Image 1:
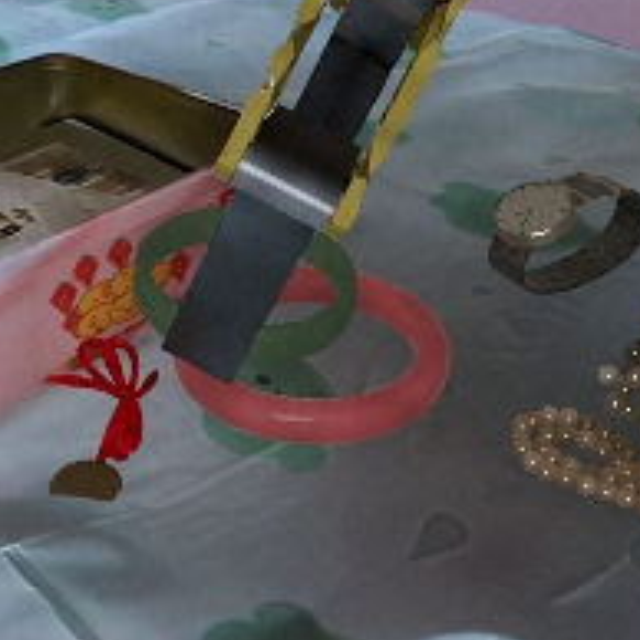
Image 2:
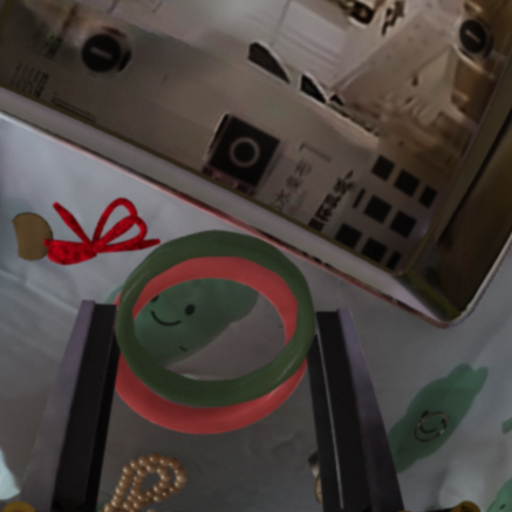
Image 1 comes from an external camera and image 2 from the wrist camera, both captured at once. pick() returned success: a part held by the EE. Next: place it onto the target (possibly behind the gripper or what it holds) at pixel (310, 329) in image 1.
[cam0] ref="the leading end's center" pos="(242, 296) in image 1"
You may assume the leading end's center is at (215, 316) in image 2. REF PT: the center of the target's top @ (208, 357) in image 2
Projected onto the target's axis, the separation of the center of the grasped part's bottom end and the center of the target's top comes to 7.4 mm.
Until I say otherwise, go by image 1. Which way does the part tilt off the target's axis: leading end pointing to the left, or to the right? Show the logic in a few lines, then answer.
Leading end at (242, 296)
10 mm back along its center line: (245, 269)
If it were straight, that would be at (242, 268)
The difference has a component of 3.6 px to the right
At about 3.25 px/mm, that's 3.6 / 3.25 = 1.1 mm
Its rear end leans asin(1.1 / 10) = 6° that way, so its leading end points to the left
Answer: Left
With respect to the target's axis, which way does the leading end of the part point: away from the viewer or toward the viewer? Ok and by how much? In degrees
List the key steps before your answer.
If it were straight, the part would be seen about 59° from end-on
It's seen about 55° from end-on
Its rear end leans 59 - 55 = 4° toward the viewer, so its leading end points away from the viewer
Answer: Away, 4°
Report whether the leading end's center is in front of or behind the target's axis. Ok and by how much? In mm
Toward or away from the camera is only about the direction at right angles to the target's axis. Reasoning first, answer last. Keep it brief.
Image 1: leading end at (242, 296), target at (310, 329)
Image 2: leading end at (215, 316), target at (208, 357)
Let g be the gap along the axis, d the offset away from image 1's camera, and s the offset to the right in image 1
s ≈ -21.1 mm
In image 1 it looks 9.3 mm out along the axis: 0.84 g + 0.54 d + 0.02 s = 9.3
In image 2 it looks 4.1 mm across the axis (right is positive): 0.99 d + 0.11 s = 4.1
Solving: g = 7.4 mm, d = 6.5 mm
Answer: Behind, 6.5 mm
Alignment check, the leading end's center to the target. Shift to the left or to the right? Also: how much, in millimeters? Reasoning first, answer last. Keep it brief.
Leading end at (242, 296), target at (310, 329)
Gap along the axis ≈ 7.4 mm
Pushed straight on, it lands at (242, 316)
Its miss has a component of 67.6 px to the left
Scale that way ≈ 3.21 px/mm
Offset = 67.6 / 3.21 = 21.1 mm
Answer: Right, 21.1 mm
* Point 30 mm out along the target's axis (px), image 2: (213, 403)
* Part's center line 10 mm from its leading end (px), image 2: (216, 332)
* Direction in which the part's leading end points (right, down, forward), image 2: [0.04, -0.42, 0.91]
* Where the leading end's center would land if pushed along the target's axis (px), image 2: (213, 307)
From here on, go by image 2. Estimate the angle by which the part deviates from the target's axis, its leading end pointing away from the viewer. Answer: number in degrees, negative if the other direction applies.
-7
